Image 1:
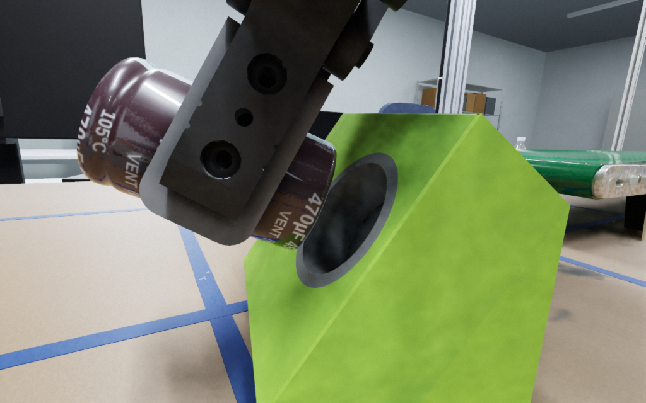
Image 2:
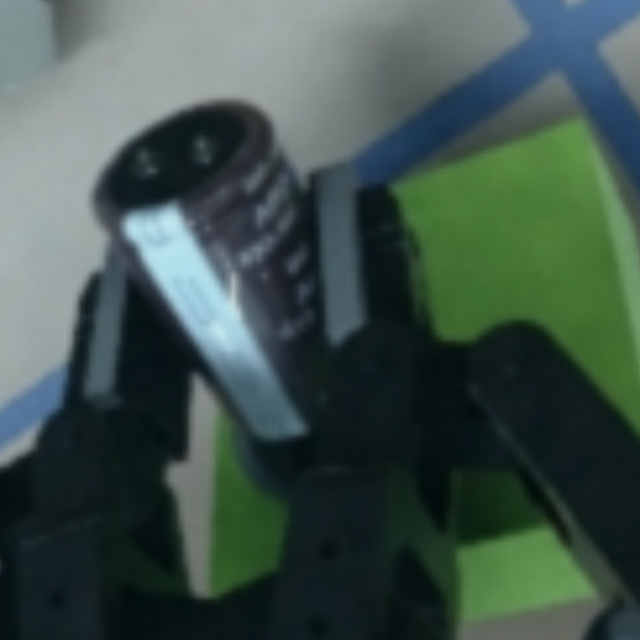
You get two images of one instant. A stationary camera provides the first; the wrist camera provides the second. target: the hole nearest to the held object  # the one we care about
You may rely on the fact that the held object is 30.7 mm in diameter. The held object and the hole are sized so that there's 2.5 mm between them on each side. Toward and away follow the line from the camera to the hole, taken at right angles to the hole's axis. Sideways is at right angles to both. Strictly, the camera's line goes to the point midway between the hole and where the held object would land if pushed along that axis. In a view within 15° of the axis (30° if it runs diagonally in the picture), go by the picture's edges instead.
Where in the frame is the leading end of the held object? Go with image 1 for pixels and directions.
(313, 197)

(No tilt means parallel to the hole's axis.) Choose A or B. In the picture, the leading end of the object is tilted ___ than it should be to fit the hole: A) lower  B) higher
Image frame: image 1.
B

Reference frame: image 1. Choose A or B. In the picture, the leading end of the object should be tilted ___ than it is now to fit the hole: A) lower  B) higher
A

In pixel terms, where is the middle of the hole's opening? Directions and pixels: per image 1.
(340, 215)

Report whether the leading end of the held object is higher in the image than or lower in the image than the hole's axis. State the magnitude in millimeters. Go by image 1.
0.1 mm higher

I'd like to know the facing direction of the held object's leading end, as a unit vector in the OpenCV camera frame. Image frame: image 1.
[0.90, 0.36, 0.23]

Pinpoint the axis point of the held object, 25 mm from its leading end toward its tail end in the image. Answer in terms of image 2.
(243, 275)

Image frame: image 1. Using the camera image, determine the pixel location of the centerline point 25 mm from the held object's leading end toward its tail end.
(223, 162)

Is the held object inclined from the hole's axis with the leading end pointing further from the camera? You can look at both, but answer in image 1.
No

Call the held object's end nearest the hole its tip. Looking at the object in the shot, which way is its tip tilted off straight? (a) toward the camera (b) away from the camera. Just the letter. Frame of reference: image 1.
a

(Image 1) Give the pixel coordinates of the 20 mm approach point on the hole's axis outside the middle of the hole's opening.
(282, 178)

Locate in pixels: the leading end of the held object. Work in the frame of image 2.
(299, 374)

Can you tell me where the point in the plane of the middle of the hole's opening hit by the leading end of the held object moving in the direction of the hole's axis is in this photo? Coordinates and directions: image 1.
(340, 215)

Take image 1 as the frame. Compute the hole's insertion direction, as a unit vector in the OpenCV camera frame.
[0.78, 0.51, 0.38]

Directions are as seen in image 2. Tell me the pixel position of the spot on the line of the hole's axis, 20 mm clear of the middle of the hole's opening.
(271, 346)

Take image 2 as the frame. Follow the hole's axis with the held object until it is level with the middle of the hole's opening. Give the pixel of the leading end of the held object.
(325, 398)

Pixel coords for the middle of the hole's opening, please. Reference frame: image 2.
(326, 397)

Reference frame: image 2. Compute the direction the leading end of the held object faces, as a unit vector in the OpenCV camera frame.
[0.38, 0.71, 0.59]

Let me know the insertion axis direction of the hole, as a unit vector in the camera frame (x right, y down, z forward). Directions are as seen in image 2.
[0.50, 0.53, 0.68]
